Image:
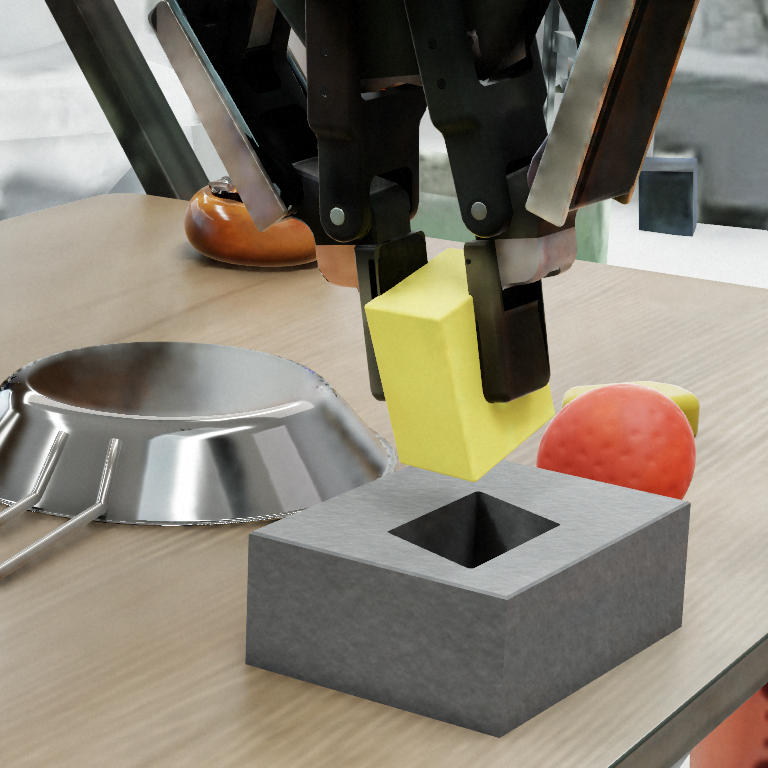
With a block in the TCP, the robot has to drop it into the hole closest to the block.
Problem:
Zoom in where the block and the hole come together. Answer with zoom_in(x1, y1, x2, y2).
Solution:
zoom_in(300, 280, 730, 710)
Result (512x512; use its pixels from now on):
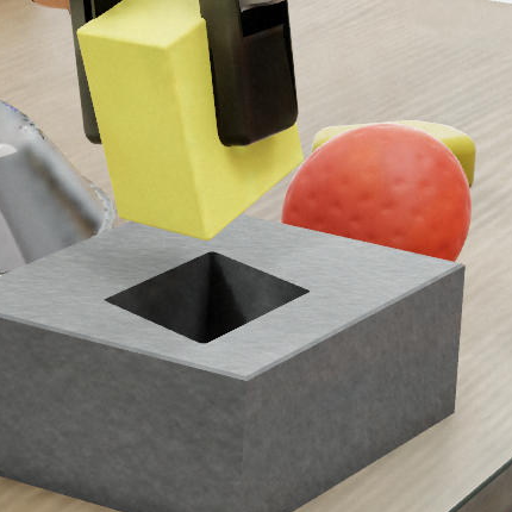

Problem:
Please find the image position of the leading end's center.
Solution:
[212, 190]

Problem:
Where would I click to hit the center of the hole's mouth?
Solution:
[207, 295]

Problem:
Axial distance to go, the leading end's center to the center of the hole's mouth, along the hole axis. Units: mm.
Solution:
20.2 mm

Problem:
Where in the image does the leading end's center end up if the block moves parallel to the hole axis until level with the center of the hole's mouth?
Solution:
[207, 286]

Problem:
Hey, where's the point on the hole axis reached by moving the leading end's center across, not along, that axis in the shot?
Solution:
[212, 198]

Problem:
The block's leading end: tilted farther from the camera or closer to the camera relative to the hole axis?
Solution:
farther

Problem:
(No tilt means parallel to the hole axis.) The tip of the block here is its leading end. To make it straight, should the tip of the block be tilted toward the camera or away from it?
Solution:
The tip should be tilted 5° toward the camera.

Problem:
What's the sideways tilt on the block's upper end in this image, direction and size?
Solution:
Left, 14°

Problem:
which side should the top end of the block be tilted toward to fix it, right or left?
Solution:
right

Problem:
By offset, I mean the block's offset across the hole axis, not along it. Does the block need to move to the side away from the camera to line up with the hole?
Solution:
No
